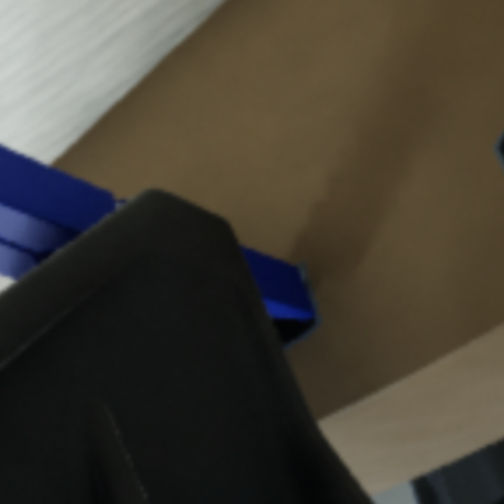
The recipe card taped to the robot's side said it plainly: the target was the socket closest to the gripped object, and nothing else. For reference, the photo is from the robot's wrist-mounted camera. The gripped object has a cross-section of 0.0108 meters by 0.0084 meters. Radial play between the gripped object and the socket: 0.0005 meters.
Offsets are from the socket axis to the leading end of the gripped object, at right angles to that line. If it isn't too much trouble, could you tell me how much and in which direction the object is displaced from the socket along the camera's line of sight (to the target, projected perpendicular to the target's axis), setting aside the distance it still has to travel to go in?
2 mm toward the camera
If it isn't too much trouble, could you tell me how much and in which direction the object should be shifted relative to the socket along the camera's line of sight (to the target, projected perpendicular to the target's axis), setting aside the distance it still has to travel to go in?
2 mm away from the camera
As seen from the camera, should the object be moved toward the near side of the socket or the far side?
far
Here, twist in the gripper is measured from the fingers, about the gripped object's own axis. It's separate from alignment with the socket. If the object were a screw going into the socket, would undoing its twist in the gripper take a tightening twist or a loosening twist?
It would take a tightening twist of 6 degrees.
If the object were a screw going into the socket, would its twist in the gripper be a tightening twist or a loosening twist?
It would be a loosening twist of 6 degrees.
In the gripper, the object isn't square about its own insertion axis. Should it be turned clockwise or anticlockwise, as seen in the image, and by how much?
clockwise, 6°
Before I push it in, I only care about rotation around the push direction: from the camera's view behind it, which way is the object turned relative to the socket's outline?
Counterclockwise
